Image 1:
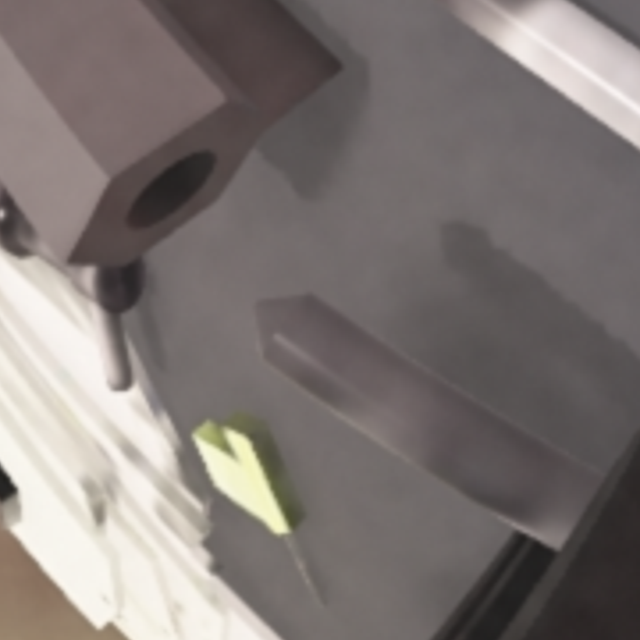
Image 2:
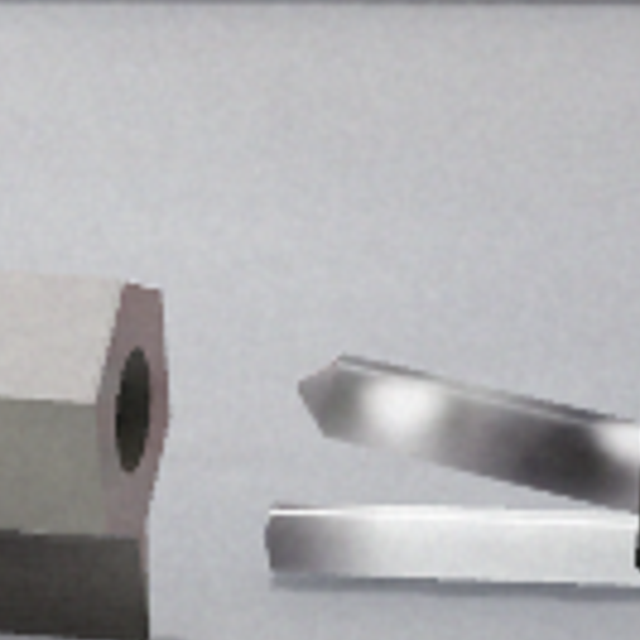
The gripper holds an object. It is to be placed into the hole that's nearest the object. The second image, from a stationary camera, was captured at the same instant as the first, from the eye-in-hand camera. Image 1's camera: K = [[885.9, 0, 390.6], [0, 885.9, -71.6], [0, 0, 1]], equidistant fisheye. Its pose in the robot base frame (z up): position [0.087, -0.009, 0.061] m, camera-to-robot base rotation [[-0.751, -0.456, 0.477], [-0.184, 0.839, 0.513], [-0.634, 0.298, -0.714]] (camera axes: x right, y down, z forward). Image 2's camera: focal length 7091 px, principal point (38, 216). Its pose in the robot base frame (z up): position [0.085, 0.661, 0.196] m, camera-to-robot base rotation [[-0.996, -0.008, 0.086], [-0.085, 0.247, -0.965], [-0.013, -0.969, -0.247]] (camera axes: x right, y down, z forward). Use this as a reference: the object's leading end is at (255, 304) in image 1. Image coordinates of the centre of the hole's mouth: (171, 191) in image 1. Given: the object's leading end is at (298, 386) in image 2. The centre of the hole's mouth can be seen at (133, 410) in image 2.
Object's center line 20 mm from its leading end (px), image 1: (443, 431)
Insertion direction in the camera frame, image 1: [-0.70, -0.62, 0.36]
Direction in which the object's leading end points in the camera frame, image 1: [-0.82, -0.51, 0.25]
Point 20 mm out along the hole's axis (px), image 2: (352, 425)
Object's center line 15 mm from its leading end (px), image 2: (462, 425)
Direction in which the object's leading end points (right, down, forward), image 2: [-0.96, -0.23, 0.17]
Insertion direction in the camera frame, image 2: [-0.96, -0.06, 0.28]
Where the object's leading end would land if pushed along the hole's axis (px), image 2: (141, 375)
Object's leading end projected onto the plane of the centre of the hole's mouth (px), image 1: (154, 189)
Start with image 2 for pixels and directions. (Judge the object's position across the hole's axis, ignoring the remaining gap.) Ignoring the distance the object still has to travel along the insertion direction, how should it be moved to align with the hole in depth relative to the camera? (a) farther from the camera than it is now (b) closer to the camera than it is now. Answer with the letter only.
b
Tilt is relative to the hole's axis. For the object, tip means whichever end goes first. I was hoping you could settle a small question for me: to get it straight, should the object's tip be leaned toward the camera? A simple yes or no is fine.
No
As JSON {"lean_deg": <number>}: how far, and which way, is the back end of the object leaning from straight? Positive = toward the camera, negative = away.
{"lean_deg": -6}
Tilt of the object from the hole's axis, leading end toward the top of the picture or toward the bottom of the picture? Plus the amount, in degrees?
10° up
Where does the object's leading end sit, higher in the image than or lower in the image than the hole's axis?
Higher
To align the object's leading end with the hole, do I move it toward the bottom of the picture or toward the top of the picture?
Down
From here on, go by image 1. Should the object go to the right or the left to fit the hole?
It should go to the right.
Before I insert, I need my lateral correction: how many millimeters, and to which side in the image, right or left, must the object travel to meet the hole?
1.2 mm, right
